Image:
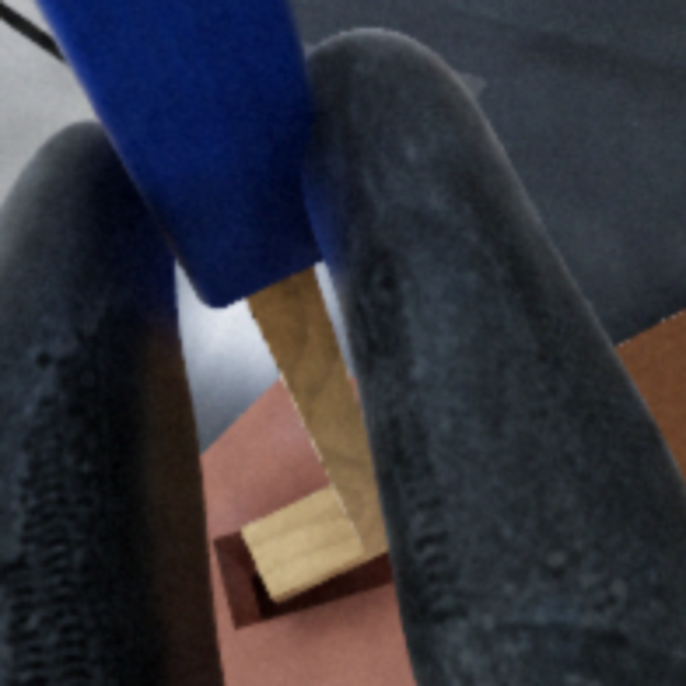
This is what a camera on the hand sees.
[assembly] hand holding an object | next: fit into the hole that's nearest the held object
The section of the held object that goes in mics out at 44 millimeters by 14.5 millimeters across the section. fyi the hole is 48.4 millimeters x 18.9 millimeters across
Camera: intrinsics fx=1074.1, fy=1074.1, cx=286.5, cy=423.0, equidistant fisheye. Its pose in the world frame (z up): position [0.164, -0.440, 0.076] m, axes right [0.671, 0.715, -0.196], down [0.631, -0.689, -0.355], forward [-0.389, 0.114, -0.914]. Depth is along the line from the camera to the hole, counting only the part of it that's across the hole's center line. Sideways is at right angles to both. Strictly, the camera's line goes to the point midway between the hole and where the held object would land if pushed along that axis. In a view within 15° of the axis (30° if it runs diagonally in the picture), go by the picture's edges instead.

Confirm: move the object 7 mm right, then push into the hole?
Not yet. That move goes the wrong way. Roll the object 9 deg clockwise, as seen from its upper end. Move the object 7 mm left. Then guide it straight in.
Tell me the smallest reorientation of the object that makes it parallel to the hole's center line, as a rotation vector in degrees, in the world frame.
[0, -2, 0]
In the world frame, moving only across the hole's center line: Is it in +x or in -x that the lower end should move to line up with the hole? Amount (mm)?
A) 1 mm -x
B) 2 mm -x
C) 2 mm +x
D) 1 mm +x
B
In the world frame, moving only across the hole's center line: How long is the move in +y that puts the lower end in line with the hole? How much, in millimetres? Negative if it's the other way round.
-7
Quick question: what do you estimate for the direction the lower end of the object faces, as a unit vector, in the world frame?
[-0.03, 0.00, -1.00]
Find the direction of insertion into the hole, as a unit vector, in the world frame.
[0.00, 0.00, -1.00]
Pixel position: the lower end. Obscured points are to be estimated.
x=368, y=517
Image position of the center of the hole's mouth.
x=342, y=547
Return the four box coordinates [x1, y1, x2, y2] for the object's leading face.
[245, 433, 492, 603]
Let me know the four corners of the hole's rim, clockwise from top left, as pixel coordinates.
x=212, y=539, x=449, y=465, x=478, y=555, x=234, y=630
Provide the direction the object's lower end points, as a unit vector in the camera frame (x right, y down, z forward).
[0.17, 0.34, 0.92]
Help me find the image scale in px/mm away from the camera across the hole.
5.0
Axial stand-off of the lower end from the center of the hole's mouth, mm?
7 mm
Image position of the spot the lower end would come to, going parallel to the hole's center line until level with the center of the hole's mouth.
x=373, y=528
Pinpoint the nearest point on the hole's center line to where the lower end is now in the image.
x=336, y=538
